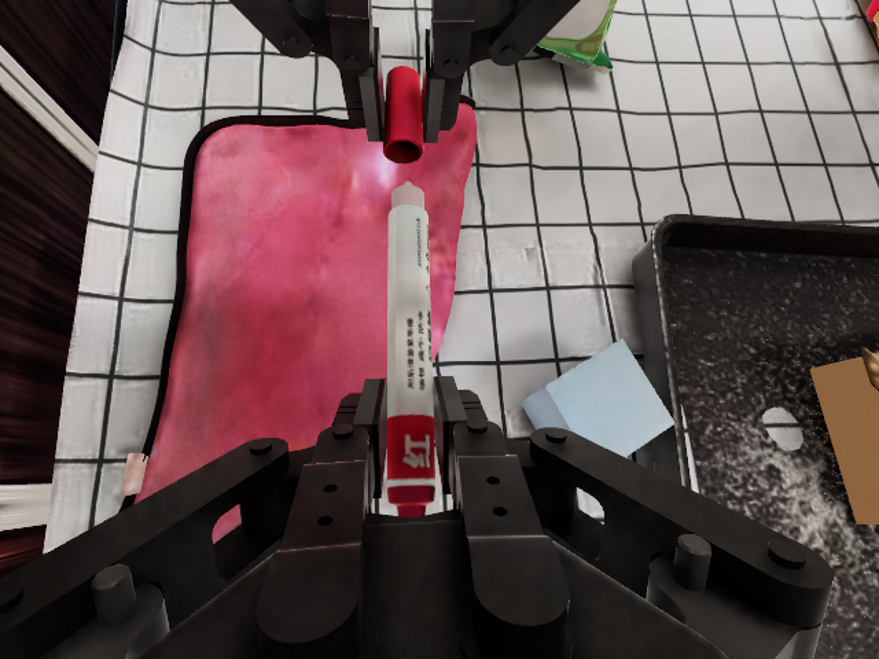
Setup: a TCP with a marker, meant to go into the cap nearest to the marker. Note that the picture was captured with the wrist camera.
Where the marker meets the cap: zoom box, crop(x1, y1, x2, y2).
crop(310, 90, 530, 310)
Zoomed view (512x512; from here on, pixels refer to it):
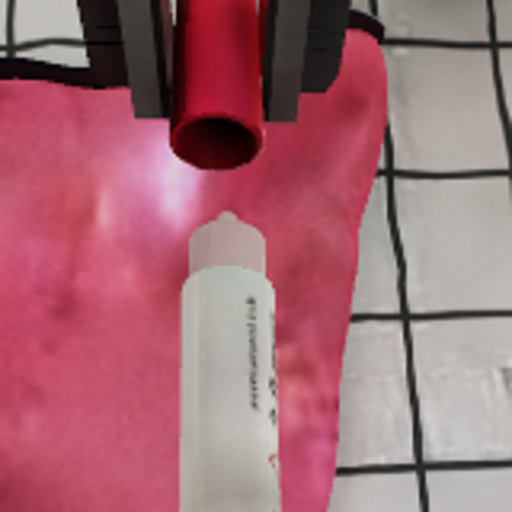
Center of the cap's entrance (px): (216, 144)
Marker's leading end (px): (227, 213)
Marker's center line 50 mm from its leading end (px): (230, 485)
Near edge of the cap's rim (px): (216, 117)
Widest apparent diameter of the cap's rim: 81 px
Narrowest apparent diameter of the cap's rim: 51 px
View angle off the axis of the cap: 54°
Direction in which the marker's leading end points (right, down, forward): [-0.03, -0.94, 0.35]
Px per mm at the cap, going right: 5.8
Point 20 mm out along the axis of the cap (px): (216, 247)
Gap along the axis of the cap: 13.4 mm
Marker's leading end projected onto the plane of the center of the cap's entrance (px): (226, 145)
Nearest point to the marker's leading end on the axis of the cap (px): (216, 213)
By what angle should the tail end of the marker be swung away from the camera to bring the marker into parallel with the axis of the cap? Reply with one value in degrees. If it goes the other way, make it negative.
5
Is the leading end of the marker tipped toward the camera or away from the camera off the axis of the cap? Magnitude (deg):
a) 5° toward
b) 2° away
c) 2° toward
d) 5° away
d
